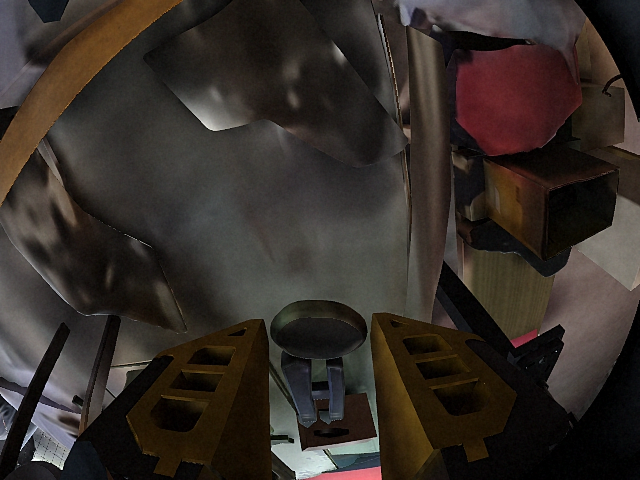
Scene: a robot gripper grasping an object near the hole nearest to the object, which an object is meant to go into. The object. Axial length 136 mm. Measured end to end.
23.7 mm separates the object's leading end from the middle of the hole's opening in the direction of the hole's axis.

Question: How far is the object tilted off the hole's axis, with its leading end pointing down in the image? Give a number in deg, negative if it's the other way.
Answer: 1

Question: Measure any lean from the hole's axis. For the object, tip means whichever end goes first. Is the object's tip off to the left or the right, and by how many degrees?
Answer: The right, 15°

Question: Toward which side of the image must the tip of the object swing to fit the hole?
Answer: Left
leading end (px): x=318, y=425
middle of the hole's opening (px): x=331, y=432
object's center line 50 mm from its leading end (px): x=314, y=402
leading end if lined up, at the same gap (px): x=340, y=426
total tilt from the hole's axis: 16 deg
